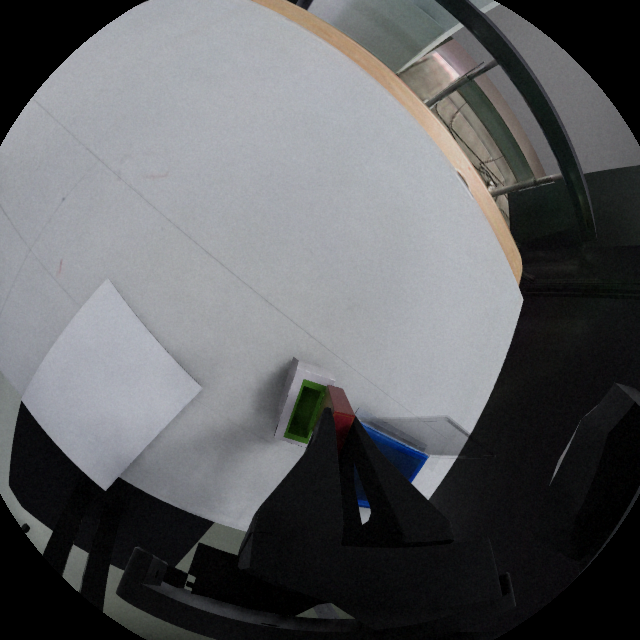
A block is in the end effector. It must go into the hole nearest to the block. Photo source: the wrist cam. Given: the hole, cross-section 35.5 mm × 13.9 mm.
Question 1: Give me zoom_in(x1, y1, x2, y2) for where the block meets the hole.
zoom_in(260, 330, 400, 470)
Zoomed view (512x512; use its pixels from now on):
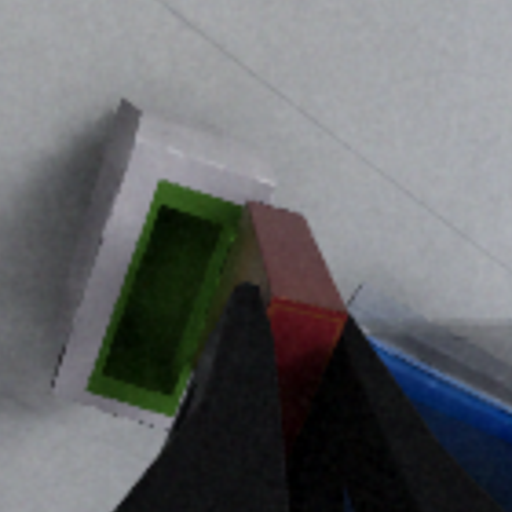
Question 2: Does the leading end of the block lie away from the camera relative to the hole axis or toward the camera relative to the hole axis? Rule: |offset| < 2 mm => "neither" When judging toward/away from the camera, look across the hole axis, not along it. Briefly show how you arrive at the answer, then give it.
Leading end at (246, 288), hole at (166, 304)
Gap along the axis ≈ 4.7 mm
Pushed straight in, it lands at (244, 278)
Its miss has a component of 21.6 px toward the camera
Scale that way ≈ 5.13 px/mm
Offset = 21.6 / 5.13 = 4.2 mm
=> Toward
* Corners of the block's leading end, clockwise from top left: (245, 196), (303, 212), (246, 372), (191, 358)
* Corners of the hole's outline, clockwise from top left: (160, 204), (236, 228), (172, 396), (100, 374)
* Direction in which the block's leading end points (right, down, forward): [-0.05, -0.04, 1.00]
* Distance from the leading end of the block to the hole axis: 14.7 mm
